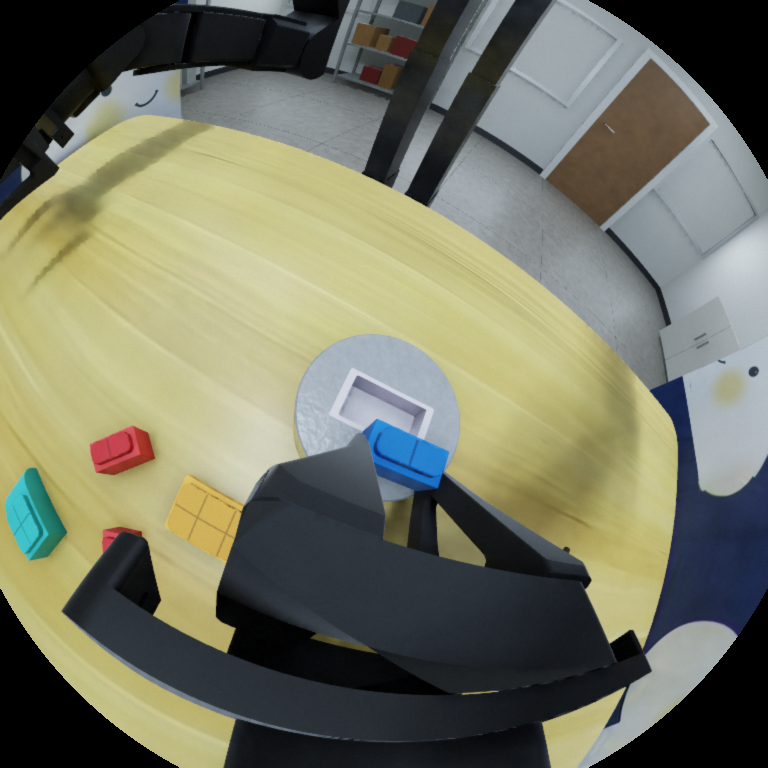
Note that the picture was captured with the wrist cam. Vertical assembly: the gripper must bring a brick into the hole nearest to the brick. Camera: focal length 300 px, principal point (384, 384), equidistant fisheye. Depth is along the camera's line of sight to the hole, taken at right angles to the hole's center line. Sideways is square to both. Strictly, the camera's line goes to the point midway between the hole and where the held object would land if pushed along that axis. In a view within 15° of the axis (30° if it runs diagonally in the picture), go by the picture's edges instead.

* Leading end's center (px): (390, 461)
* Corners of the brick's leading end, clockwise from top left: (363, 429), (428, 458), (417, 491), (349, 463)
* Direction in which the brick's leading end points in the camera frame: [-0.31, 0.37, 0.88]
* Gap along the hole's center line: 4 mm
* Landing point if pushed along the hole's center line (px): (387, 462)
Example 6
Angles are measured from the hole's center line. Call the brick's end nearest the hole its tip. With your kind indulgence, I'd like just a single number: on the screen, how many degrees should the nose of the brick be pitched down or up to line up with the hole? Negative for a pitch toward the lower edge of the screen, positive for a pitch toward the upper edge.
+1.7°
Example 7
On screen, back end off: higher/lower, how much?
Higher, 1.7°
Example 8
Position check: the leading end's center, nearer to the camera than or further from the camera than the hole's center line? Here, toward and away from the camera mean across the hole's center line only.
Nearer
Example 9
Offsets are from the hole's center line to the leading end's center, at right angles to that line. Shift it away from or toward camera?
Away
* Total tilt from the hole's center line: 2.3 degrees
